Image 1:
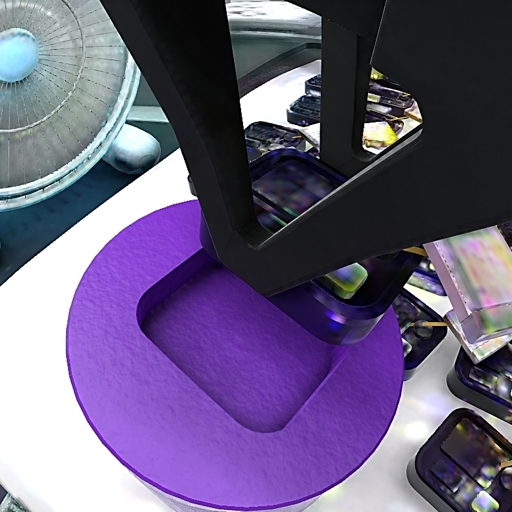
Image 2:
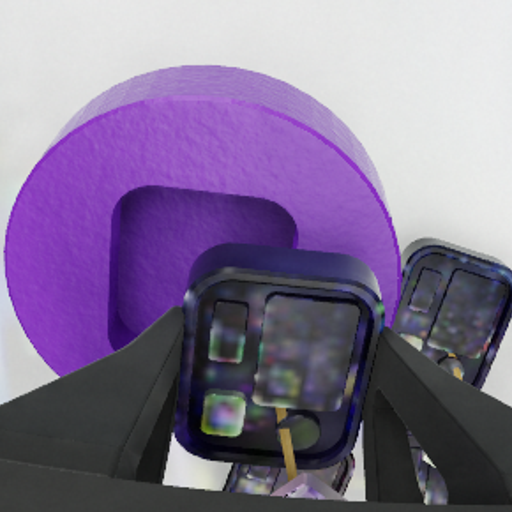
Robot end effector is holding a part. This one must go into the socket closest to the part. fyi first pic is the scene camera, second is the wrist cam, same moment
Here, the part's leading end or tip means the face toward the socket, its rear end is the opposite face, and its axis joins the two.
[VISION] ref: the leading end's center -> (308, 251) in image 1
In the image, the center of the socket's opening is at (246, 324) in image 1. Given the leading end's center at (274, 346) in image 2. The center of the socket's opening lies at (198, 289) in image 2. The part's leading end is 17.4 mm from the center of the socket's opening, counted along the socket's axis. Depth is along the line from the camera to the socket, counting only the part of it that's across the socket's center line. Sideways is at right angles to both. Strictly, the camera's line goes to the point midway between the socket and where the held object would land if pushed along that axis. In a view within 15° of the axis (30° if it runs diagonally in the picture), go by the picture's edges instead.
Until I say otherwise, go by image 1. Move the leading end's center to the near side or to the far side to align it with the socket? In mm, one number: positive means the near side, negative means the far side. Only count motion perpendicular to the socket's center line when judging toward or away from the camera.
17.1

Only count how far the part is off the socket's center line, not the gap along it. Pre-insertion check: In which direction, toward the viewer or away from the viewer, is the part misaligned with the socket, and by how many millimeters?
Away from the viewer, 17.1 mm

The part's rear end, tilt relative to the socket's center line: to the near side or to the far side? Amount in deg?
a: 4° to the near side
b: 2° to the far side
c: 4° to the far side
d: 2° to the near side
b

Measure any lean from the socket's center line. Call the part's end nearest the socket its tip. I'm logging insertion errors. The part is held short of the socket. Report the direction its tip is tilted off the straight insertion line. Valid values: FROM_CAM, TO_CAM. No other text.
TO_CAM

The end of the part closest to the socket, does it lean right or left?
It leans right.

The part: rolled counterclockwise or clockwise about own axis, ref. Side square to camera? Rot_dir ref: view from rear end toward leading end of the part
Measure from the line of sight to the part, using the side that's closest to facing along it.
Clockwise

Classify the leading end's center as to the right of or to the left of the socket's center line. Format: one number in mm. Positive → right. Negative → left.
6.9

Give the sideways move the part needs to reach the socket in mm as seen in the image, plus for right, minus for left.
-6.9 mm

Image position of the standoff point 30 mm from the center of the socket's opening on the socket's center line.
(271, 257)

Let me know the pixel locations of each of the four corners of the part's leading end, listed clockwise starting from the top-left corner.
(182, 237), (279, 173), (416, 266), (345, 364)

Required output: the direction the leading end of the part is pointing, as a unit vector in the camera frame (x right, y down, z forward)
[-0.14, 0.53, 0.84]

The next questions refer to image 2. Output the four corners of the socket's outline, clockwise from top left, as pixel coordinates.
(112, 180), (304, 202), (273, 384), (106, 363)

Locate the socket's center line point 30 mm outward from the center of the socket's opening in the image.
(184, 367)

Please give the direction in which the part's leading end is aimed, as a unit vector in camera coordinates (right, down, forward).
[0.08, -0.34, 0.94]

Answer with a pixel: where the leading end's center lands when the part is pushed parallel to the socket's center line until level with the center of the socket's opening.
(275, 302)

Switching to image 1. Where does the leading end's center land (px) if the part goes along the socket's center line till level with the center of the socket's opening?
(290, 287)
